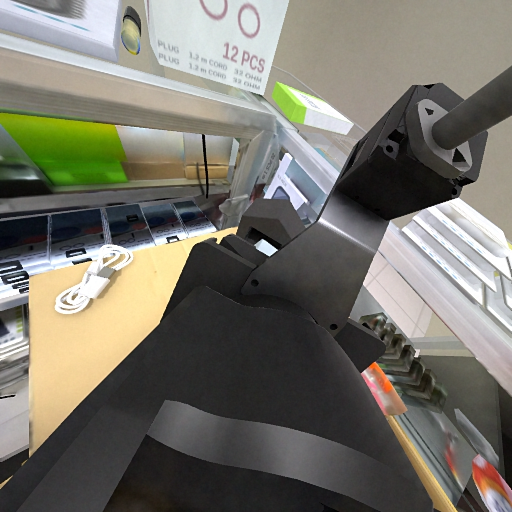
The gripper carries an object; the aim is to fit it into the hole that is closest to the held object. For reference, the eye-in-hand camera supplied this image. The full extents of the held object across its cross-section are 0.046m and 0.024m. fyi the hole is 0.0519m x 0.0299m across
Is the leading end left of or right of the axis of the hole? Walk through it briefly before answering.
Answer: Leading end at (272,251), hole at (263,243)
Gap along the axis ≈ 4.6 mm
Pushed straight in, it lands at (273,248)
Its miss has a component of 11.6 px right
Scale that way ≈ 0.76 px/mm
Offset = 11.6 / 0.76 = 15.3 mm
Final answer: Right
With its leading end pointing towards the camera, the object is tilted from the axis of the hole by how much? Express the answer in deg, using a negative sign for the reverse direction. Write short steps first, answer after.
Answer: Leading end at (272,251)
10 mm back along its center line: (269,257)
If it were straight, that would be at (269,256)
The difference has a component of 0.9 px farther from the camera
At about 0.5 px/mm, that's 0.9 / 0.5 = 1.8 mm
Its tail end leans asin(1.8 / 10) = 10° that way, so its leading end points closer to the camera
Final answer: +10
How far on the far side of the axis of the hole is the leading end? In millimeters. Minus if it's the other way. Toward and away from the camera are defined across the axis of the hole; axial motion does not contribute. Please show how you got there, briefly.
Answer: Leading end at (272,251), hole at (263,243)
Gap along the axis ≈ 4.6 mm
Pushed straight in, it lands at (273,248)
Its miss has a component of 0.4 px farther from the camera
Scale that way ≈ 0.52 px/mm
Offset = 0.4 / 0.52 = 0.8 mm
Final answer: +0.8
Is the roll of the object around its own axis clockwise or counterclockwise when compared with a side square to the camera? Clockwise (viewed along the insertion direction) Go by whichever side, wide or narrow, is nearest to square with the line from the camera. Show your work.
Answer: Across its leading end, its midline runs from (258,241) to (285,260)
Square to the camera, that would run from (256,244) to (288,258)
So it's rolled about 21° clockwise
Final answer: Clockwise
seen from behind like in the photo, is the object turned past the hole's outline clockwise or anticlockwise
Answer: clockwise
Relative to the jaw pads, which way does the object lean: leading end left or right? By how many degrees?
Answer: Hard to tell from this view: probably between 28° left and 20° right. A closer look or another angle would help.
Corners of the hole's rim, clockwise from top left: (249,225), (286,247), (275,258), (243,239)
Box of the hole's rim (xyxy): [243, 225, 286, 258]
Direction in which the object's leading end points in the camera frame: [0.42, -0.79, 0.45]
